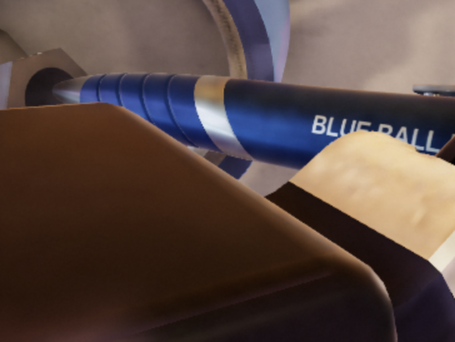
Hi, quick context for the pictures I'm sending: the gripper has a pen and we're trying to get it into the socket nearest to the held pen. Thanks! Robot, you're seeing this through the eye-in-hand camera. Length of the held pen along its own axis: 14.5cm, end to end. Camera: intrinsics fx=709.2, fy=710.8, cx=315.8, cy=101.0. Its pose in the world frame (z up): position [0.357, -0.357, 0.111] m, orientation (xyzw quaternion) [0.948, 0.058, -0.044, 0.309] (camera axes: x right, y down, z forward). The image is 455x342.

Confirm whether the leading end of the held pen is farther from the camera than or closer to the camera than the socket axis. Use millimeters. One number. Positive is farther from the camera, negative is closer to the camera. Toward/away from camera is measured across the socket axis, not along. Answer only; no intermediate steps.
1.0

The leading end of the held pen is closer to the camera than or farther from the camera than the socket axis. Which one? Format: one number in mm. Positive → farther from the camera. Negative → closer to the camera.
1.0

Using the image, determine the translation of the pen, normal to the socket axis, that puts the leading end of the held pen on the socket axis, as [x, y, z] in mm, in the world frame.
[0.2, -1.1, 1.6]

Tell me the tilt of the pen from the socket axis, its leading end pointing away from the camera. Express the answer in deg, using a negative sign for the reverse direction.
5

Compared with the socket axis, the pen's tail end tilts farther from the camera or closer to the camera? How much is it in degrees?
5° closer

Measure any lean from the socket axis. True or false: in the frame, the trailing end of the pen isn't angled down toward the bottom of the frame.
False

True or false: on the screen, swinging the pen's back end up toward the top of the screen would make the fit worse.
False

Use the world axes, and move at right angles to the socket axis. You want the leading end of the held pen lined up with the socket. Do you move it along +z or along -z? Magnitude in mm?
1.6 mm +z

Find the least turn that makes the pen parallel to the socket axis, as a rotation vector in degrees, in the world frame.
[-8, 7, 9]

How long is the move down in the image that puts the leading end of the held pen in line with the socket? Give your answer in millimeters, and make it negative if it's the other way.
1.7

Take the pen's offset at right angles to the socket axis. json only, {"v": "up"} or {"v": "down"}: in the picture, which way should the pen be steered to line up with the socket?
{"v": "down"}
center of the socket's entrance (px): (54, 100)
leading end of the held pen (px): (58, 90)
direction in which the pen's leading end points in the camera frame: [-0.78, -0.10, 0.62]
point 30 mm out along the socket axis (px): (153, 74)
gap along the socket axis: 0.8 mm
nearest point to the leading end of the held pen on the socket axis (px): (56, 99)
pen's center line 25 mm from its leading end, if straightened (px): (139, 67)
